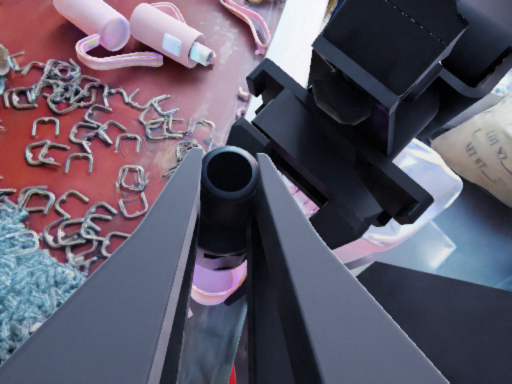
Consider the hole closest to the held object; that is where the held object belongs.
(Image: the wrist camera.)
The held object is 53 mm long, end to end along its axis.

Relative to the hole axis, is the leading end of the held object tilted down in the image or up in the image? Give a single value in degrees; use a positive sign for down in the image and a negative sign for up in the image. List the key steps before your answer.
Leading end at x=219, y=236
50 mm back along its center line: x=228, y=176
If it were straight, that would be at x=231, y=180
The difference has a component of 3.3 px up in the image
At about 3.83 px/mm, that's 3.3 / 3.83 = 0.9 mm
Its tail end leans asin(0.9 / 50) = 1° that way, so its leading end points down in the image
So: 1
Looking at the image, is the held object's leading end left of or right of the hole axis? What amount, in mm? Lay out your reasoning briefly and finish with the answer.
Leading end at x=219, y=236, hole at x=215, y=262
Gap along the axis ≈ 31.3 mm
Pushed straight in, it lands at x=215, y=253
Its miss has a component of 0.9 px left
Scale that way ≈ 2.15 px/mm
Offset = 0.9 / 2.15 = 0.4 mm
So: left, 0.4 mm
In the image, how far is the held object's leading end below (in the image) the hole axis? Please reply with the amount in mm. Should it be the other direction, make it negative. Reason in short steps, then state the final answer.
Leading end at x=219, y=236, hole at x=215, y=262
Gap along the axis ≈ 31.3 mm
Pushed straight in, it lands at x=215, y=253
Its miss has a component of 8.2 px up in the image
Scale that way ≈ 2.14 px/mm
Offset = 8.2 / 2.14 = 3.8 mm
So: -3.8
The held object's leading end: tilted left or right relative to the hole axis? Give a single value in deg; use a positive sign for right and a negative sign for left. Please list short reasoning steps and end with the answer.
Leading end at x=219, y=236
50 mm back along its center line: x=228, y=176
If it were straight, that would be at x=231, y=180
The difference has a component of 2.9 px left
At about 4.26 px/mm, that's 2.9 / 4.26 = 0.7 mm
Its tail end leans asin(0.7 / 50) = 1° that way, so its leading end points right
So: 1
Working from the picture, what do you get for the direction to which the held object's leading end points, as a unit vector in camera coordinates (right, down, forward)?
[-0.15, 0.41, 0.90]
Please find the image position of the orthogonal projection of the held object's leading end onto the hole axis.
x=219, y=246
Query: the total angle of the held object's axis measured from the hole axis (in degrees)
1°
